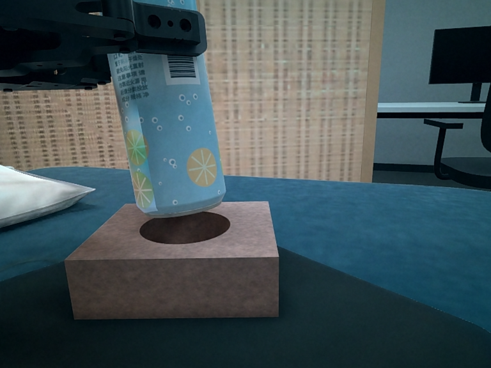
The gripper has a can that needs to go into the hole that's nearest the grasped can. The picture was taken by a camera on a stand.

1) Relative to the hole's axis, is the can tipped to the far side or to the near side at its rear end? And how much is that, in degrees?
Far side, 8°
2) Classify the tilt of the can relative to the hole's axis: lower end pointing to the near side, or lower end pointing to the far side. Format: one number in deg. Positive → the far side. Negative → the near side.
-8
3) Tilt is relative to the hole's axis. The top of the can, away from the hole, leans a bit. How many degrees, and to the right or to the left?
5° to the left
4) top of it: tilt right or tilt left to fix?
right
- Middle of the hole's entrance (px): (185, 225)
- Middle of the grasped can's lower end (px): (184, 208)
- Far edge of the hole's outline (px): (184, 211)
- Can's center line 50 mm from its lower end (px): (171, 129)
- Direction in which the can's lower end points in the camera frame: [0.14, 0.98, 0.14]
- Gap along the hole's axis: 11.7 mm
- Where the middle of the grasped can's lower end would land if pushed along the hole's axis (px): (185, 225)
